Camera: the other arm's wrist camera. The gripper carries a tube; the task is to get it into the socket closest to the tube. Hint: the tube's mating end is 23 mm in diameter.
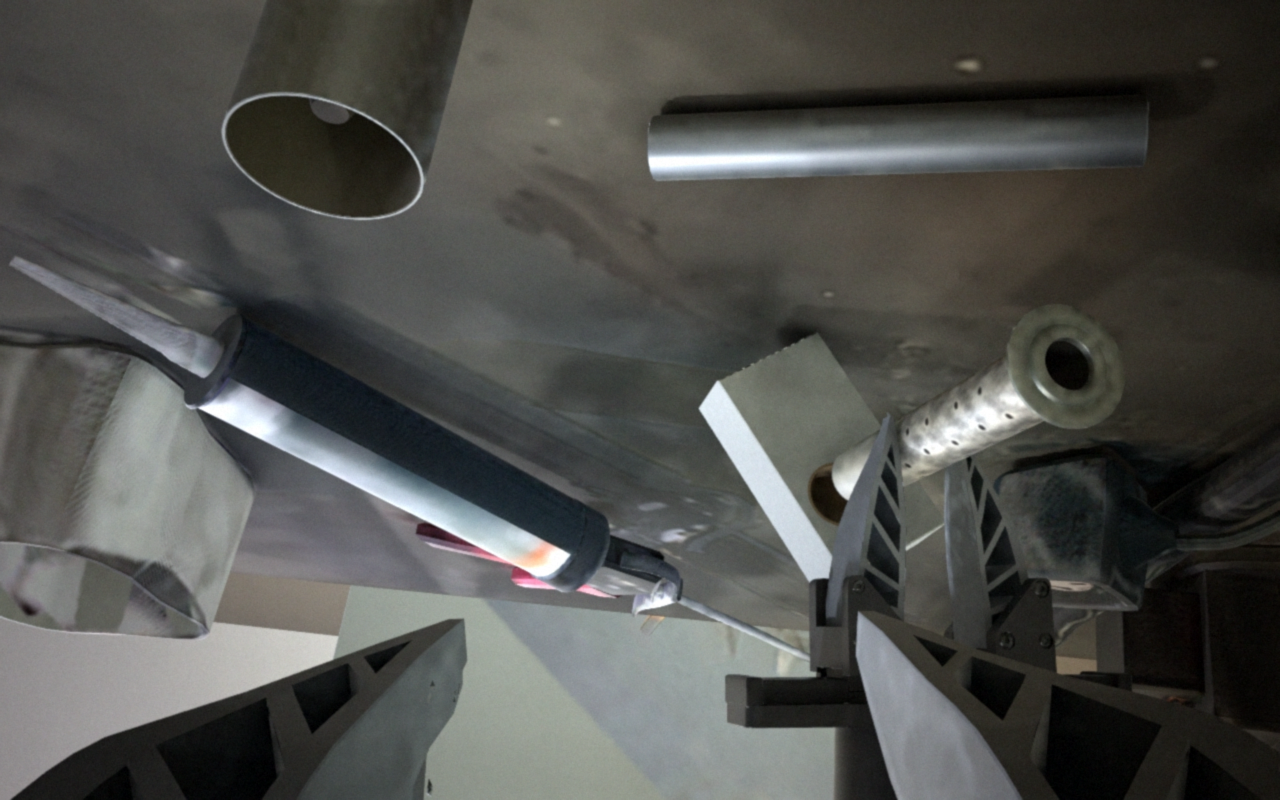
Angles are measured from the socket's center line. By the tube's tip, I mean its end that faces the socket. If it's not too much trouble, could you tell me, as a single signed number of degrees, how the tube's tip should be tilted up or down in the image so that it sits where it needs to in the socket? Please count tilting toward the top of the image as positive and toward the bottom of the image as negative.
-8°
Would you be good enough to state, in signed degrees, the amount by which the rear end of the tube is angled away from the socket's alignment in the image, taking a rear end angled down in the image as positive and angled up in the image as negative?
+8°
